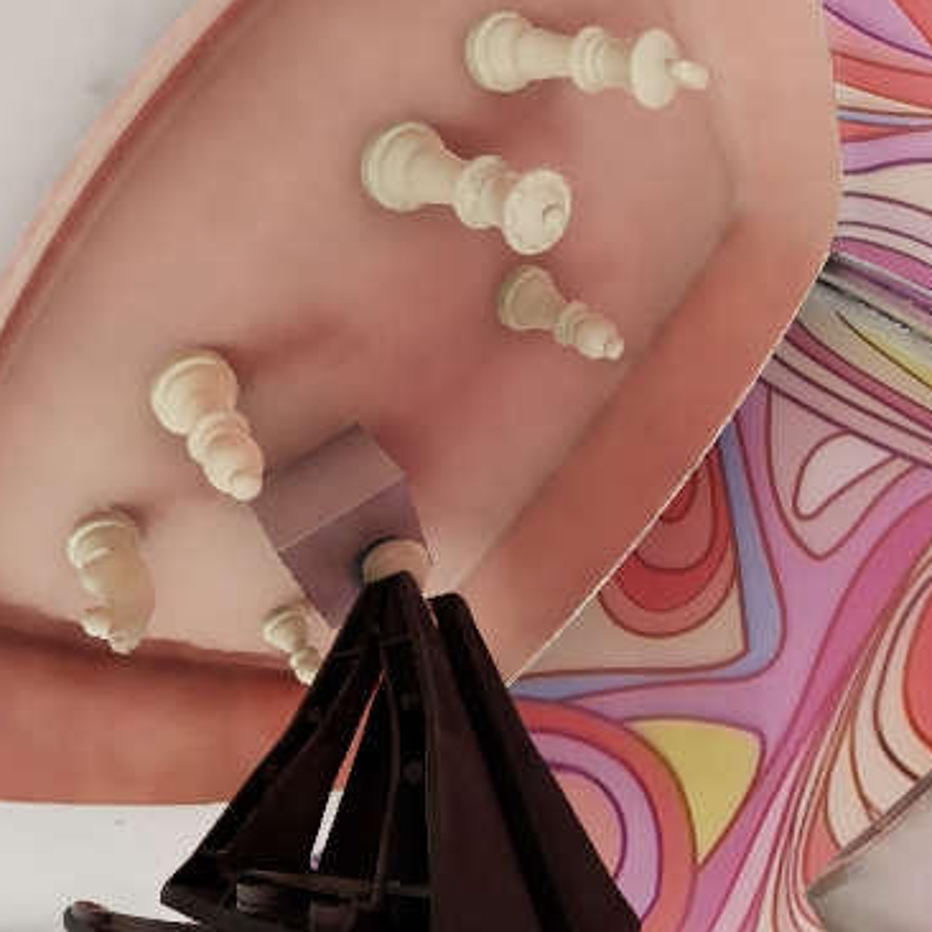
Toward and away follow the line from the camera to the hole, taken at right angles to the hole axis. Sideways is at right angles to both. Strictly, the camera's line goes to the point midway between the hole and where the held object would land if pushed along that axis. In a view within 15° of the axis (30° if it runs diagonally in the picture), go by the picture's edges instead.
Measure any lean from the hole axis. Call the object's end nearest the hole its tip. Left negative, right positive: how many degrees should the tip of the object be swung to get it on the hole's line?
-15°

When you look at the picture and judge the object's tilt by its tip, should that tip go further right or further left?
The tip should go further left.

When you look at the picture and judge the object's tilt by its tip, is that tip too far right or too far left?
The tip is too far right.

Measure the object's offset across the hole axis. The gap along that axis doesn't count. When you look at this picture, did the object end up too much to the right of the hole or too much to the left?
right

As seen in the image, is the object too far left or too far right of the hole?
Too far right

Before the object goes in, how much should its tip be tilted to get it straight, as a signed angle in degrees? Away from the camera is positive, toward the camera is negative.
-13°

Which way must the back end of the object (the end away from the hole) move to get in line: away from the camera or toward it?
Away from the camera

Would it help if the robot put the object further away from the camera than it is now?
Yes

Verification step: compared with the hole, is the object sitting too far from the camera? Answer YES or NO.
NO
